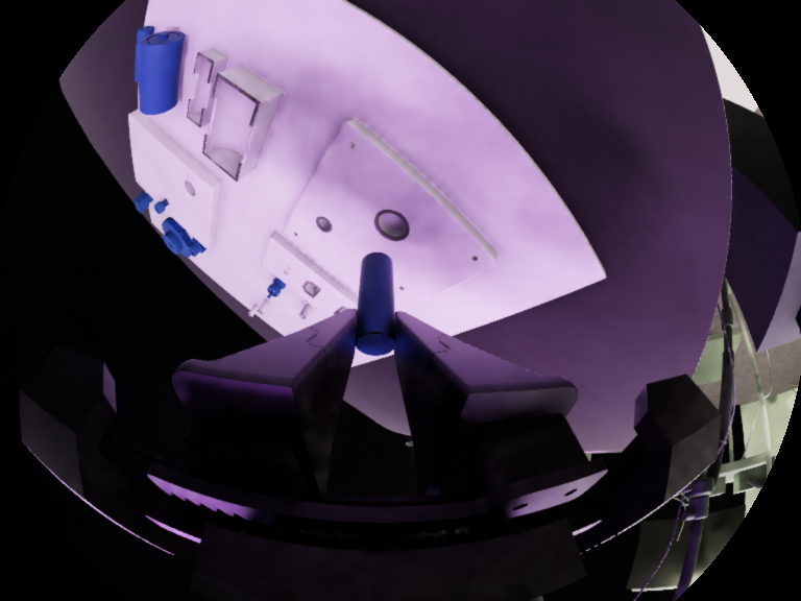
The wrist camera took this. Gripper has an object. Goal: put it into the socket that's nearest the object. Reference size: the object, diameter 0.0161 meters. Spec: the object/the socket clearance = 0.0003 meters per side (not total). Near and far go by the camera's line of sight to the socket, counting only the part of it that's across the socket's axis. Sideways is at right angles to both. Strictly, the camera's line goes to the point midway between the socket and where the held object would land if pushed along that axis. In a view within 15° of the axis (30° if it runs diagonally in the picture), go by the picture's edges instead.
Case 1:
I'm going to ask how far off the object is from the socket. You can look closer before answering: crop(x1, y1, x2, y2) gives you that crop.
crop(240, 170, 440, 370)
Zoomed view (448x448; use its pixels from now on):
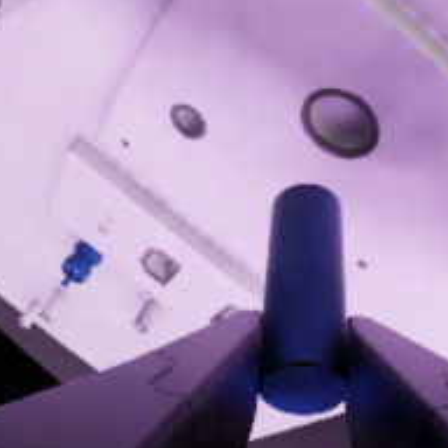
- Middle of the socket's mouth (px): (339, 124)
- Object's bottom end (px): (306, 210)
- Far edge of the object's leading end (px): (294, 235)
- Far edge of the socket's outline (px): (326, 144)
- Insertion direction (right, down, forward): [0.35, -0.73, 0.59]
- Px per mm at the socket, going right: 3.9
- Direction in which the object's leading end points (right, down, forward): [-0.04, -0.72, 0.69]
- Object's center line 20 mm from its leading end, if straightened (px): (268, 273)
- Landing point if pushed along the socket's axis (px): (353, 136)
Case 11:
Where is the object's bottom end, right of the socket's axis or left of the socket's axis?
Right
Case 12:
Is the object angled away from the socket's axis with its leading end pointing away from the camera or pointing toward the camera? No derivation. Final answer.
Away
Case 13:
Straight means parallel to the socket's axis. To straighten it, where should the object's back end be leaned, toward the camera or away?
It should be leaned away from the camera.
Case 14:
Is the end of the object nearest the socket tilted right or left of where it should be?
left
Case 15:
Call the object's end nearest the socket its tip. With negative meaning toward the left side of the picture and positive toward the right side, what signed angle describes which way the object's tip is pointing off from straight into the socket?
-18°
